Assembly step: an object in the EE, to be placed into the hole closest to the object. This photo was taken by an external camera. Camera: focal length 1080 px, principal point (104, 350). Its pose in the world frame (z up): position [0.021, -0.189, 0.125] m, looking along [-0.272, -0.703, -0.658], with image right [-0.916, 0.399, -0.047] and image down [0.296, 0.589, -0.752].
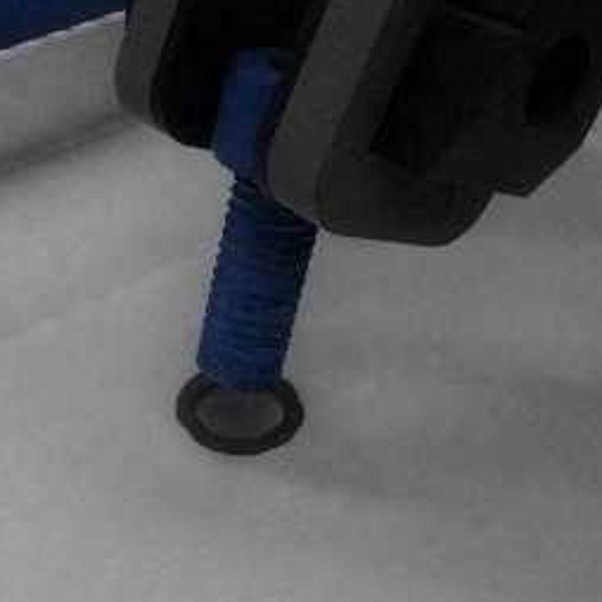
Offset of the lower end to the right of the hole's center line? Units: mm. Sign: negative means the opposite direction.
-0.4
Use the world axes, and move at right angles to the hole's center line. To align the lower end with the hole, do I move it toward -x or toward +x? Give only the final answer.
-x
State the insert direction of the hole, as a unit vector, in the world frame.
[0.00, 0.00, -1.00]
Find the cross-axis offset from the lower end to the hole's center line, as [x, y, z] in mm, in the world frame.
[-1.7, -2.2, 0.0]
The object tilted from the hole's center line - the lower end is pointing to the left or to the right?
Left
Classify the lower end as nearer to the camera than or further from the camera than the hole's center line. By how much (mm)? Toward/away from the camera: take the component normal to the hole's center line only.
2.8 mm nearer
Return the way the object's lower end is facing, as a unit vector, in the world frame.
[0.23, 0.10, -0.97]
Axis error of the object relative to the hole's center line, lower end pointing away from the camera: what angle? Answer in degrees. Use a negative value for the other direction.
-12
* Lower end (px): (237, 370)
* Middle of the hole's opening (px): (239, 407)
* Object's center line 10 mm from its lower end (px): (258, 274)
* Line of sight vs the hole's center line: 46°
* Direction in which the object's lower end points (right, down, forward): [-0.13, 0.86, 0.50]
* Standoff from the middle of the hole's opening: 7.5 mm
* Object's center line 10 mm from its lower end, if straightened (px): (241, 285)
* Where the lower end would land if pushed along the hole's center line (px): (234, 427)
